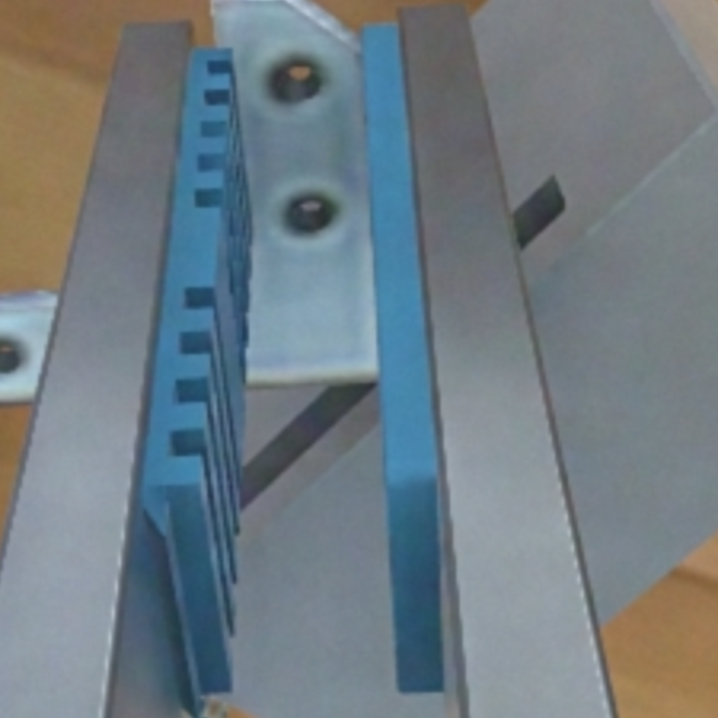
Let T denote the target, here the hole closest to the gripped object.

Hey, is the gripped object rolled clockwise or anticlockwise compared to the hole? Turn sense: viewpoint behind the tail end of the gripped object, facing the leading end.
Clockwise

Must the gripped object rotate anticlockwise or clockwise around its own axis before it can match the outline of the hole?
Anticlockwise

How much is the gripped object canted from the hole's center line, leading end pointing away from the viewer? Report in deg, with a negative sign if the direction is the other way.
0.1

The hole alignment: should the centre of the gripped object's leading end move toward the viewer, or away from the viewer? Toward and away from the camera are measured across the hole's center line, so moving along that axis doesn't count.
Away

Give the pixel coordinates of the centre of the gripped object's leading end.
x=393, y=374

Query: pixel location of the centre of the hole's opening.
x=373, y=365

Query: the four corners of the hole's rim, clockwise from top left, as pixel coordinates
x=202, y=505, x=554, y=173, x=567, y=207, x=203, y=547

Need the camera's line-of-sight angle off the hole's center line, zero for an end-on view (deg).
58.8

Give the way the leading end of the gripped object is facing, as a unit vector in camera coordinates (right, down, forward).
[0.73, 0.55, 0.40]

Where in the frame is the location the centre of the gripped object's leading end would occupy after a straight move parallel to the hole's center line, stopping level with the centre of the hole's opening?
x=398, y=377
